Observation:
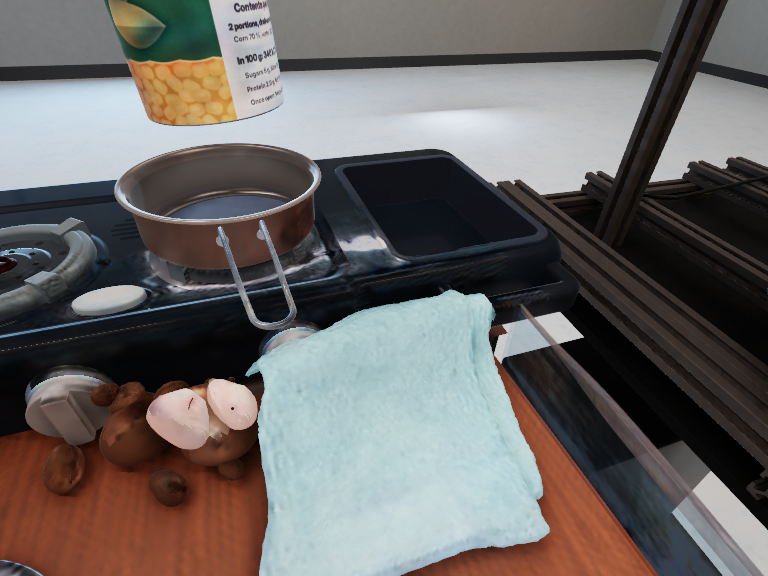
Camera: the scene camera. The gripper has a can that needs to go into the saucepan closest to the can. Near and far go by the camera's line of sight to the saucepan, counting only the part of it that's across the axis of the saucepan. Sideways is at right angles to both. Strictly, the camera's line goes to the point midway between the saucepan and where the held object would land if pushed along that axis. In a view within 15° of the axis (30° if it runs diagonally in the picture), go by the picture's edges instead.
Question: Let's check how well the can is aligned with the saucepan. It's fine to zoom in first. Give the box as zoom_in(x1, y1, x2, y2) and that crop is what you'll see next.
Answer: zoom_in(70, 0, 430, 360)
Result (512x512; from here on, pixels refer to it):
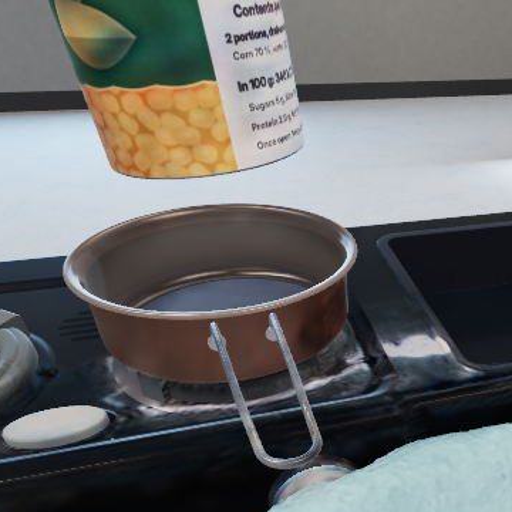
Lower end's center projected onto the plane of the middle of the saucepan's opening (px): (226, 229)
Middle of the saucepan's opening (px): (219, 250)

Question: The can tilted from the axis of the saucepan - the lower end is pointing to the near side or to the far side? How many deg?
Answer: Near side, 2°

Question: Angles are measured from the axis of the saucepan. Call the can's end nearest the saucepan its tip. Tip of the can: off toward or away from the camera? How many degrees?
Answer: Toward, 2°
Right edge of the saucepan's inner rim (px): (346, 237)

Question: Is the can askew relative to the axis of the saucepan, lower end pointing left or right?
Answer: Right

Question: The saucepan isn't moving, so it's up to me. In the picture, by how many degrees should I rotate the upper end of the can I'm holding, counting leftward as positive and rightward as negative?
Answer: -4°

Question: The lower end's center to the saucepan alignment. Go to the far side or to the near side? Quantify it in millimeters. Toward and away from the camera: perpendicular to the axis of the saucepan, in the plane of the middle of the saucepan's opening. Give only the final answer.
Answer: Near side, 19 mm

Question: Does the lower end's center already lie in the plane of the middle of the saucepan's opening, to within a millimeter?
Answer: No
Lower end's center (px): (211, 151)
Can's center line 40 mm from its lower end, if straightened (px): (185, 16)
